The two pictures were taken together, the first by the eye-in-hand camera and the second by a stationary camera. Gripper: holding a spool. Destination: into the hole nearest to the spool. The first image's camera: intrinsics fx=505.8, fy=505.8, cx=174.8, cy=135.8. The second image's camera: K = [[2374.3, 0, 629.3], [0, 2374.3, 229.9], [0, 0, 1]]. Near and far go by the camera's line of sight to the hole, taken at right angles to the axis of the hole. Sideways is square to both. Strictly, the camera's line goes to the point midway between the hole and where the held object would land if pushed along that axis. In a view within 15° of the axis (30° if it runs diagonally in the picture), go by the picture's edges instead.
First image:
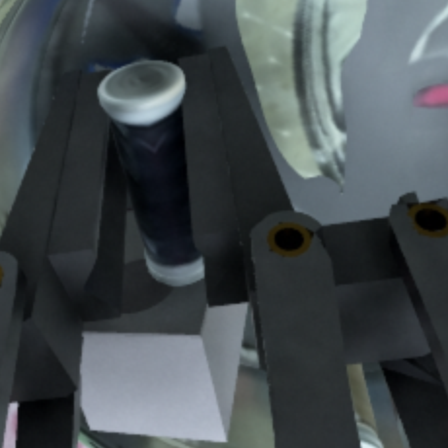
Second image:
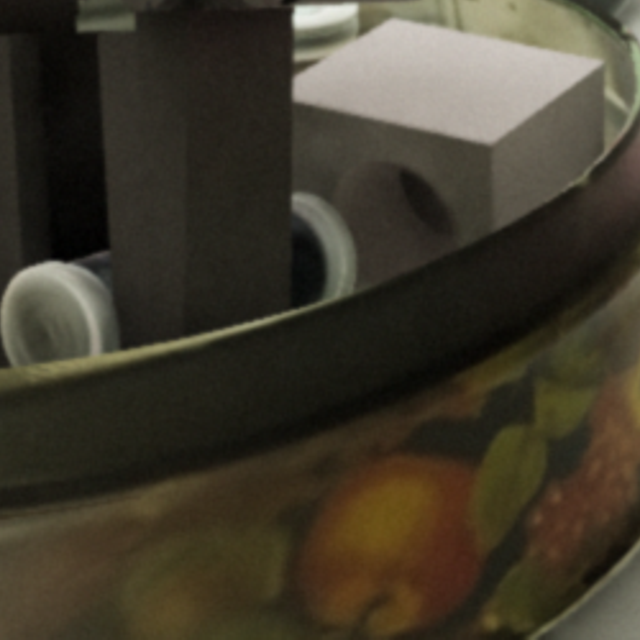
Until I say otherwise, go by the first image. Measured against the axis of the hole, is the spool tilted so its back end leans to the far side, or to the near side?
near side
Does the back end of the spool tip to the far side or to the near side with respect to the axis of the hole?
near side
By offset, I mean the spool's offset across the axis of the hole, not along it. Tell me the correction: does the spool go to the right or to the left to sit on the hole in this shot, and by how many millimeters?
To the left, 14 millimeters
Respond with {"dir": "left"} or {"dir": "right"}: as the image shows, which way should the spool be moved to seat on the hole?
{"dir": "left"}
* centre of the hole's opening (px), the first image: (136, 284)
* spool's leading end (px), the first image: (181, 258)
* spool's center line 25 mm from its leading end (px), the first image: (166, 193)
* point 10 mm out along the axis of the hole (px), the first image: (128, 255)
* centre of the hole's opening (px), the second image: (393, 229)
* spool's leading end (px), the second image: (308, 254)
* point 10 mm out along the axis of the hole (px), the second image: (359, 254)
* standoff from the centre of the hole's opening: 5 mm
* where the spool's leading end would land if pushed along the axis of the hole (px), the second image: (324, 242)
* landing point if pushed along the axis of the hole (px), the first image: (184, 271)
